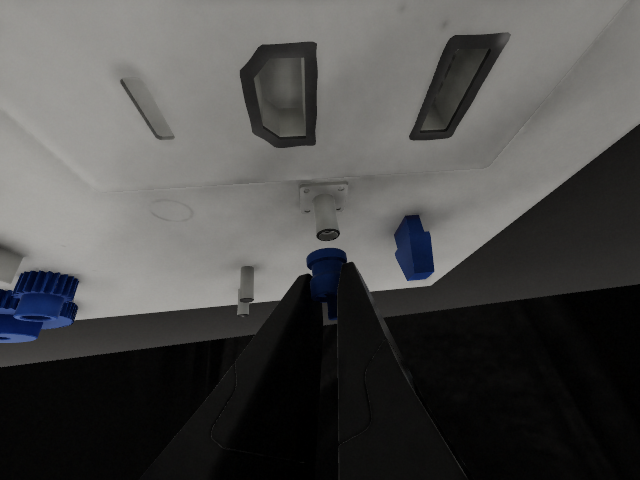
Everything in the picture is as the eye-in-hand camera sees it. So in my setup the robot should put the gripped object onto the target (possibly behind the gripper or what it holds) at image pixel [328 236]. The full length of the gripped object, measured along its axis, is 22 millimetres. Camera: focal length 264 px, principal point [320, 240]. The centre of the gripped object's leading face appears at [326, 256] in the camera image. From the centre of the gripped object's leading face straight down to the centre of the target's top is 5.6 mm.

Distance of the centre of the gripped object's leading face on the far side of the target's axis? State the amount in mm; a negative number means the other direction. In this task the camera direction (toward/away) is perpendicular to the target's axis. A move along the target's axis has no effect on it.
4

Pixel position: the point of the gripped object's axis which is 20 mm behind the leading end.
[333, 312]

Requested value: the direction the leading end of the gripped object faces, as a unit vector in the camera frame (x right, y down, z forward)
[-0.10, -0.88, 0.46]

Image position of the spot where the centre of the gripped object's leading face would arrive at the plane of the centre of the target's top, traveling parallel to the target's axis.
[324, 242]

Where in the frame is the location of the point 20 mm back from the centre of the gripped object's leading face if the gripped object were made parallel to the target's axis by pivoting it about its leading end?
[333, 312]
